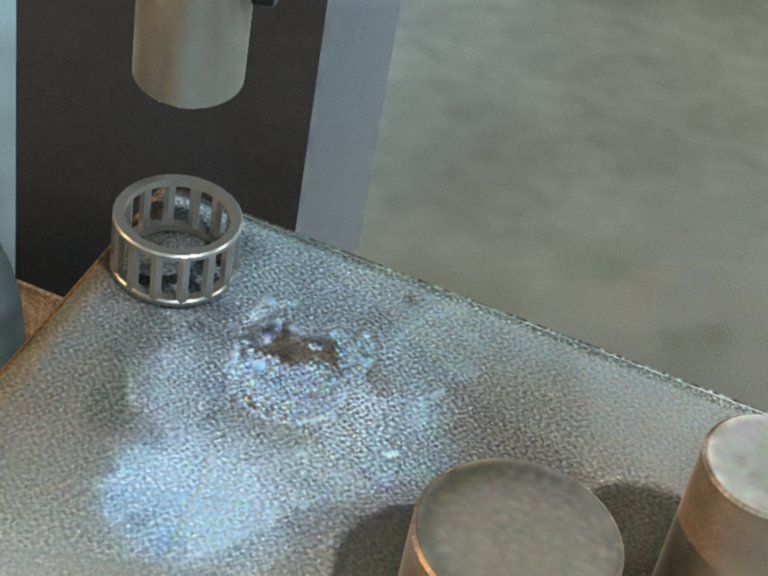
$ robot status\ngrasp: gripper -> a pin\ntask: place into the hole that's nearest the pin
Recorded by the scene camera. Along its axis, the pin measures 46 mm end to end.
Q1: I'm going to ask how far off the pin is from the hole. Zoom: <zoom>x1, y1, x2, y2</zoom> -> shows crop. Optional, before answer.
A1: <zoom>0, 0, 460, 460</zoom>
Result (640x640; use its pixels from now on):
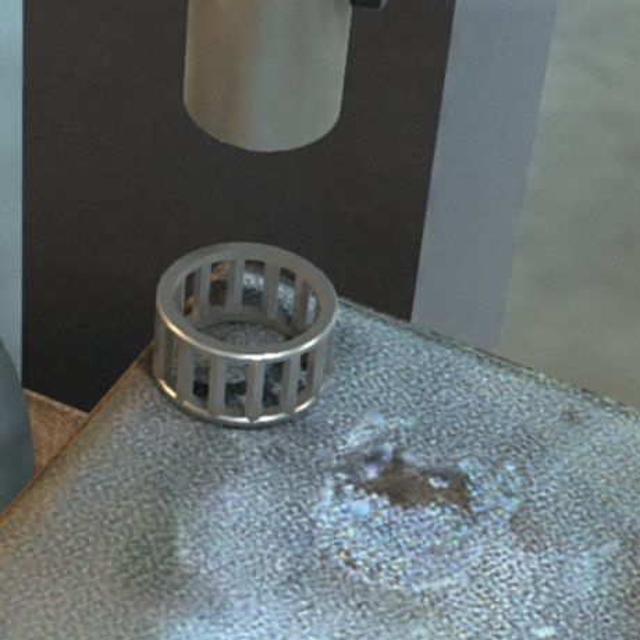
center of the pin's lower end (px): (262, 103)
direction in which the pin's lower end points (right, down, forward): [-0.15, 0.69, 0.71]
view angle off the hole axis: 50°
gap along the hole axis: 34 mm
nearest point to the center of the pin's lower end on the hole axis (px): (264, 93)
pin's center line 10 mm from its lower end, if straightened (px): (267, 37)
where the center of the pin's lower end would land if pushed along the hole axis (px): (245, 307)
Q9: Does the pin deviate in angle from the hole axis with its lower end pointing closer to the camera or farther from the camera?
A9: farther
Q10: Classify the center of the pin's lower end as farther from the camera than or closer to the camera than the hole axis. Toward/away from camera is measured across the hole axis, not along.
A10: closer
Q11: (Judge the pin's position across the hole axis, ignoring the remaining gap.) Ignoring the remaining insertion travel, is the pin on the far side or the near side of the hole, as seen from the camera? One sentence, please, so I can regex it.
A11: It is on the near side.
